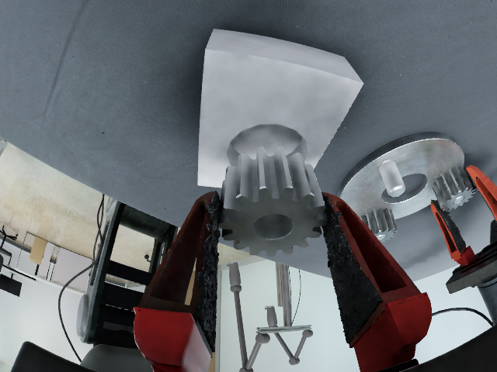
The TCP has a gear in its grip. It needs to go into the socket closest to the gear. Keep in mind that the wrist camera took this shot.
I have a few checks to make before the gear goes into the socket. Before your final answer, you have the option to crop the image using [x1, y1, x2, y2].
[160, 90, 350, 280]
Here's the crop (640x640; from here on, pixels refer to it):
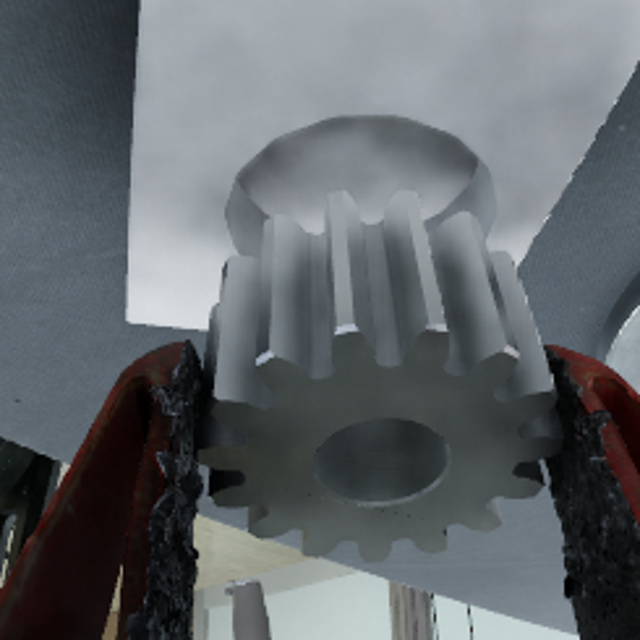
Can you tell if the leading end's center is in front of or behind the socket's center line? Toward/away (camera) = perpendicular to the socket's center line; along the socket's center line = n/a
In front
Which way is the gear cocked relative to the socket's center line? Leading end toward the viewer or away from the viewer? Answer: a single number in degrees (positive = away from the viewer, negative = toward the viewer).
14
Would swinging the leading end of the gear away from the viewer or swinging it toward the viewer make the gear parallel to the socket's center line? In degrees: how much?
Toward, 14°
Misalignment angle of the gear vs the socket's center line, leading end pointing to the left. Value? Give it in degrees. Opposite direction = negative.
1
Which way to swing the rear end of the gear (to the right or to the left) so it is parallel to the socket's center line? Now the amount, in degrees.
Left, 1°
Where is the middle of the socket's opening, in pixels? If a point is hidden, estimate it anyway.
[362, 219]
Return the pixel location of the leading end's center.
[367, 320]
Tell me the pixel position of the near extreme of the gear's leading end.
[356, 186]
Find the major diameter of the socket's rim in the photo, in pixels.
271 px
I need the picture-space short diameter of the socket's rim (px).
184 px
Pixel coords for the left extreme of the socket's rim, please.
[227, 230]
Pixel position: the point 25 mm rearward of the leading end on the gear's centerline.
[381, 464]
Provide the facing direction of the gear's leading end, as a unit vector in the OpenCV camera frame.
[0.00, -0.66, 0.75]
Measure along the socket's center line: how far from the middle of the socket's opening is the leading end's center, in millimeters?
23.9 mm
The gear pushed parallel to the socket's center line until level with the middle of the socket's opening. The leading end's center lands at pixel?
[358, 193]
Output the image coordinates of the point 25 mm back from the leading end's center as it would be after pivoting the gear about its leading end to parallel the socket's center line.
[378, 491]
